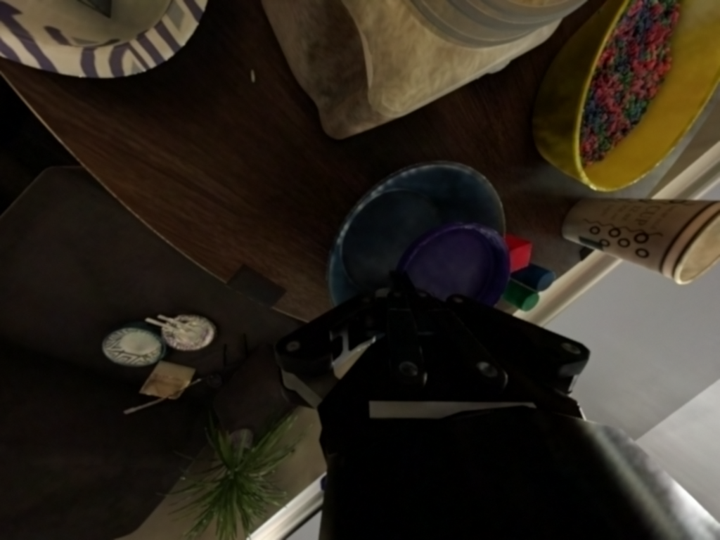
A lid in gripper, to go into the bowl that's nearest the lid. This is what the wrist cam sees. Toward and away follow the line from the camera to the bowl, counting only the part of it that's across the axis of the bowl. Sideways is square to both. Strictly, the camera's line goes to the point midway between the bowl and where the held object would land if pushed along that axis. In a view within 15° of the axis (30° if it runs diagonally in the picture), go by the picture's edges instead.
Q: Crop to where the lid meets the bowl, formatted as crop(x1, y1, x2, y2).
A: crop(240, 60, 560, 380)
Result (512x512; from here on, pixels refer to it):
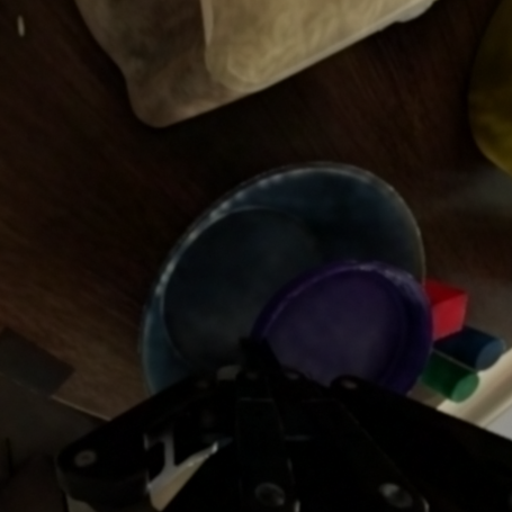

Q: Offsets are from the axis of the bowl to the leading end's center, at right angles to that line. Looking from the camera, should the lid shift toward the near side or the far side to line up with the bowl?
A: Near side

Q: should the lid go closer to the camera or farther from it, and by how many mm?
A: closer to the camera, 6.6 mm

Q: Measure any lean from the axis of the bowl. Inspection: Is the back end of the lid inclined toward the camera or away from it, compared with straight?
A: The back end is inclined 8.1° toward the camera.

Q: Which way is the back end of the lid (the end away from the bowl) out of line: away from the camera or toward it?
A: Toward it

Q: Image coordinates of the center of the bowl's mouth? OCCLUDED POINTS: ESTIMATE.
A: (292, 336)

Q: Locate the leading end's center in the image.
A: (327, 347)

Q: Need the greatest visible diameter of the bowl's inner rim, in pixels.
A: 311

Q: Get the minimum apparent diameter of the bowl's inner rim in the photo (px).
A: 236

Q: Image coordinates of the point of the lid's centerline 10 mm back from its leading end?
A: (338, 355)

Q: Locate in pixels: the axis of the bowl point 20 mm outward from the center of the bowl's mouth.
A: (313, 352)

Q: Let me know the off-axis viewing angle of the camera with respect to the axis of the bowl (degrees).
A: 42.5

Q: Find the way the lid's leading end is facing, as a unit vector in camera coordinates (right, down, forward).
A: [-0.18, -0.38, 0.91]

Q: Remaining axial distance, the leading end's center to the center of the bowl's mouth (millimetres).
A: 18.8 mm

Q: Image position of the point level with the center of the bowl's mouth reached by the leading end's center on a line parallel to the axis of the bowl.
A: (306, 332)

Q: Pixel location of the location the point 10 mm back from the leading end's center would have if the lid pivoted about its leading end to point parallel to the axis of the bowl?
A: (340, 356)

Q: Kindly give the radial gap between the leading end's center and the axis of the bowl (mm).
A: 9.2
